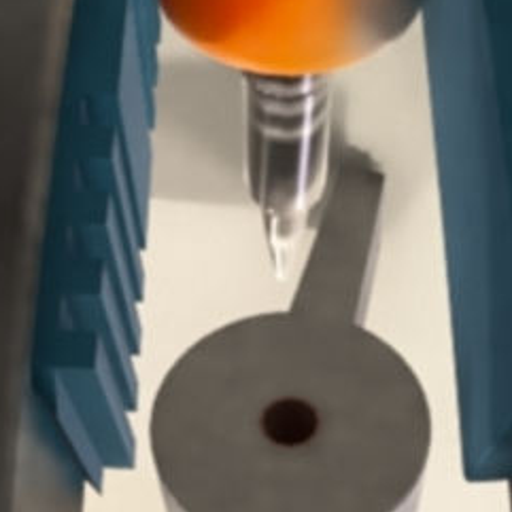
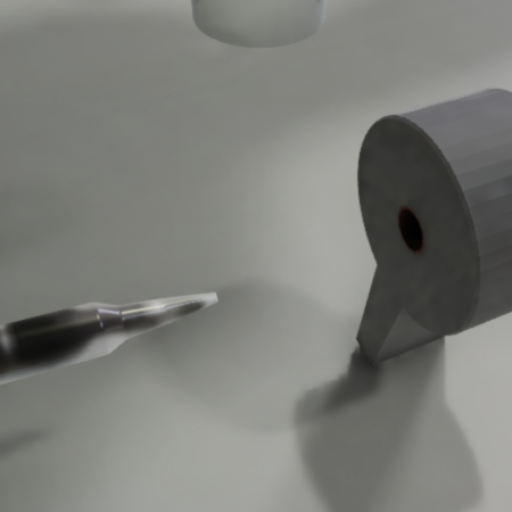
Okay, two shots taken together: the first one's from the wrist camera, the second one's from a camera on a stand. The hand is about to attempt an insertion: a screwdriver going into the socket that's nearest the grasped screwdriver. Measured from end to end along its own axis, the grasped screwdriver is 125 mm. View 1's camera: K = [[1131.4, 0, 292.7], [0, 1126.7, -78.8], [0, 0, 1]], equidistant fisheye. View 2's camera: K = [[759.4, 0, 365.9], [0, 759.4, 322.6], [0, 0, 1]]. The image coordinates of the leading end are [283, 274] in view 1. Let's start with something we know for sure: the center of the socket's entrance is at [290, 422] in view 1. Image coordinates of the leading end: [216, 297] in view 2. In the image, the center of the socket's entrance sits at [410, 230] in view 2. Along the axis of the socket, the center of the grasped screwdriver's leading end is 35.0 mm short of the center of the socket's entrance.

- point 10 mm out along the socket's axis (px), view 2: [358, 247]
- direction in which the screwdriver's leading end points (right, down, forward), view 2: [0.88, -0.27, 0.39]
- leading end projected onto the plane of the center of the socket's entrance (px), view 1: [287, 422]
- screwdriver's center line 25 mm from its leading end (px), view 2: [44, 342]
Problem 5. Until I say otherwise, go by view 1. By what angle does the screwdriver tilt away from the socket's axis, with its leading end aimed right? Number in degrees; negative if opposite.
-1.5
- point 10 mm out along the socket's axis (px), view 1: [289, 385]
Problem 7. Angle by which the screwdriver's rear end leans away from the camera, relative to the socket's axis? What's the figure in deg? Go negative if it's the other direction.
-3.8
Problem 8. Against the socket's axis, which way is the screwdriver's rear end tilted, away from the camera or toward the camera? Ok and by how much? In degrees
toward, 3.8°
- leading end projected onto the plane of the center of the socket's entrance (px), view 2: [411, 231]
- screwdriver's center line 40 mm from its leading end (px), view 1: [288, 21]
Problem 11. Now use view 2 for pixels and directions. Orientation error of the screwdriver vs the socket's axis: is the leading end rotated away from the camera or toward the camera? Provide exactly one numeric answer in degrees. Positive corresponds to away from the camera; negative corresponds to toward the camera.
1.7
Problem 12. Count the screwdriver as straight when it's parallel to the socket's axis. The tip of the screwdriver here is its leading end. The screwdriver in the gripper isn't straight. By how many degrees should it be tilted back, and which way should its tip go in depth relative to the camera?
1.7°, tip toward the camera
